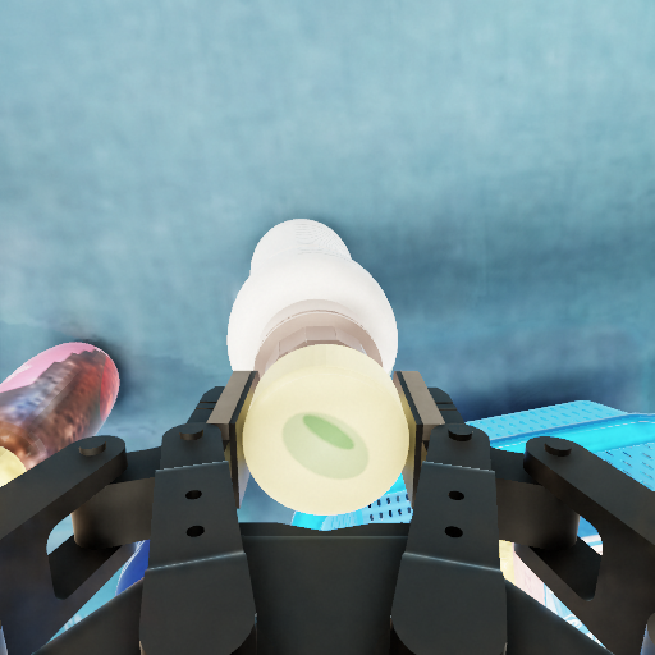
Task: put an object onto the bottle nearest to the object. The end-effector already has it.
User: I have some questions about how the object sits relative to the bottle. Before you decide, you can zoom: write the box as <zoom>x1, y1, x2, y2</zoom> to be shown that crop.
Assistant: <zoom>200, 250, 450, 500</zoom>
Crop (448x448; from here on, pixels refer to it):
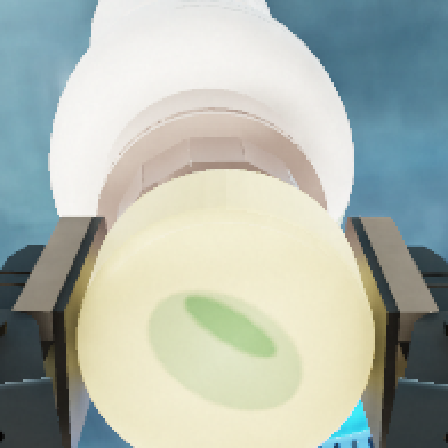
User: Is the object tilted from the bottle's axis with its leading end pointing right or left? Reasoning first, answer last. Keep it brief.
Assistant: Leading end at [225, 291]
10 mm back along its center line: [225, 323]
If it were straight, that would be at [230, 322]
The difference has a component of 5.3 px left
At about 7.08 px/mm, that's 5.3 / 7.08 = 0.7 mm
Its tail end leans asin(0.7 / 10) = 4° that way, so its leading end points right
So: right
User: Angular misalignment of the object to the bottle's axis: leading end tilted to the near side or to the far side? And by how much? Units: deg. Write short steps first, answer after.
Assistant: Leading end at [225, 291]
10 mm back along its center line: [225, 323]
If it were straight, that would be at [230, 322]
The difference has a component of 0.1 px to the far side
At about 6.39 px/mm, that's 0.1 / 6.39 = 0.0 mm
Its tail end leans asin(0.0 / 10) = 0° that way
So: 0°
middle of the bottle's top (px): [219, 259]
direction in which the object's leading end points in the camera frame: [0.00, -0.29, 0.96]
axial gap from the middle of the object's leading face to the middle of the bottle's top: 12.6 mm
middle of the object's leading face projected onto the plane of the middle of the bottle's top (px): [220, 258]
